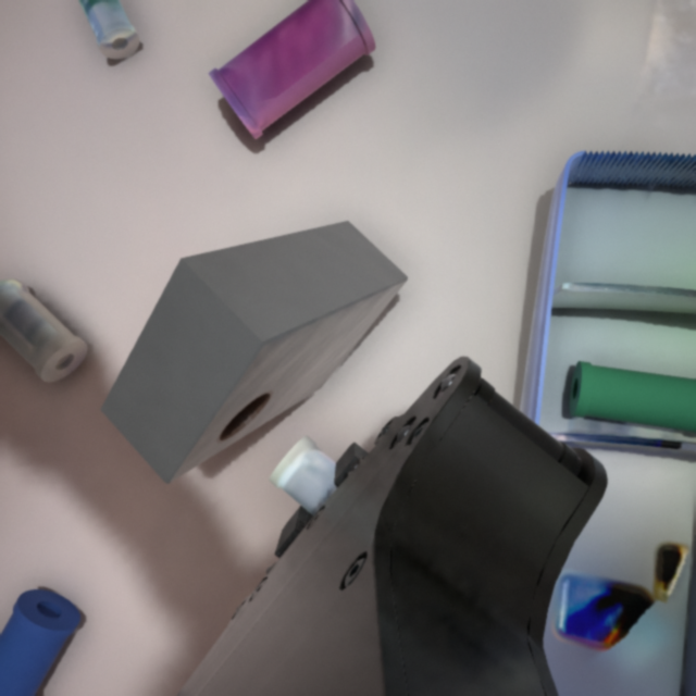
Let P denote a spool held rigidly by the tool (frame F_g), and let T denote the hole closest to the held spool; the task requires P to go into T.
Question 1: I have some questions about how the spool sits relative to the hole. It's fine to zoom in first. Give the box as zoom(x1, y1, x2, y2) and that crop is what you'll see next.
zoom(200, 360, 390, 550)
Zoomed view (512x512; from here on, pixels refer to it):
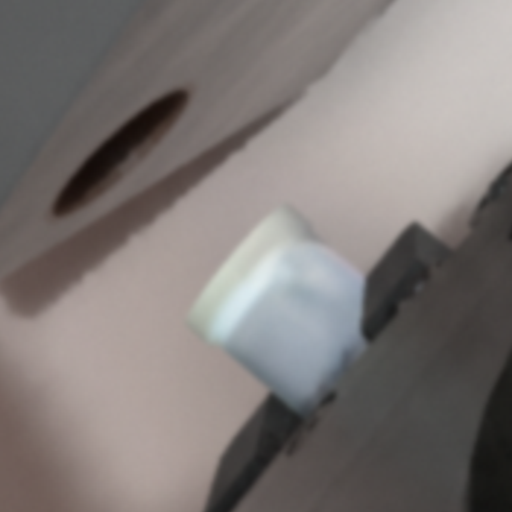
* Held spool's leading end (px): [237, 264]
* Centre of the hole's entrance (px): [122, 153]
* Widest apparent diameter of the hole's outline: 182 px
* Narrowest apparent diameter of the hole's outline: 38 px
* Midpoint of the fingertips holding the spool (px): [388, 394]
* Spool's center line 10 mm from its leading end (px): [317, 332]
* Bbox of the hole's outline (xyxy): [52, 89, 189, 216]
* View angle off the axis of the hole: 78°
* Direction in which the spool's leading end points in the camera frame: [-0.77, -0.61, 0.16]

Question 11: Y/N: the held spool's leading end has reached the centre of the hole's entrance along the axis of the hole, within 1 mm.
No
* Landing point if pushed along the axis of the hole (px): [125, 145]

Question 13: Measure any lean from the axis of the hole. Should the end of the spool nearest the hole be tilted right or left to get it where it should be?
right

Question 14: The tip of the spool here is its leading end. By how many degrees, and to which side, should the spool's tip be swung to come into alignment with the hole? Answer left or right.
6 degrees, right

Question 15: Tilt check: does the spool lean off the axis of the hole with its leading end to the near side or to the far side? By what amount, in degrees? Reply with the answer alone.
0°
